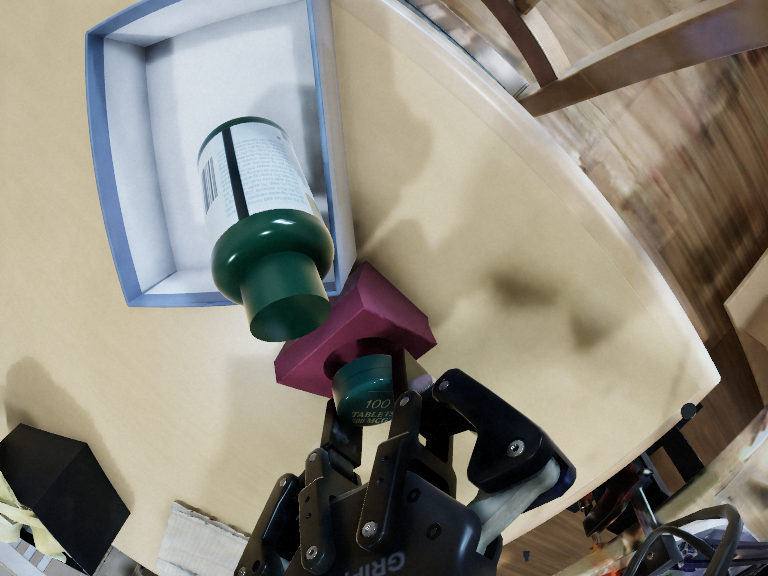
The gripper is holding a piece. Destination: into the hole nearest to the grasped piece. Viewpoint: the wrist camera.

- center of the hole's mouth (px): [362, 362]
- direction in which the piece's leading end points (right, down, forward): [-0.28, -0.62, 0.74]
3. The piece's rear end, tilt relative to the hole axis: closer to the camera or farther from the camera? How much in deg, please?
5.0° closer
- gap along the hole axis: 11 mm
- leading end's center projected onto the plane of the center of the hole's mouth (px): [363, 361]
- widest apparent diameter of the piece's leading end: 76 px
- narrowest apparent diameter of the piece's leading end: 44 px
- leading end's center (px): [368, 378]
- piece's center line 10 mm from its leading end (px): [373, 394]
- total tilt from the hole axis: 5.1°
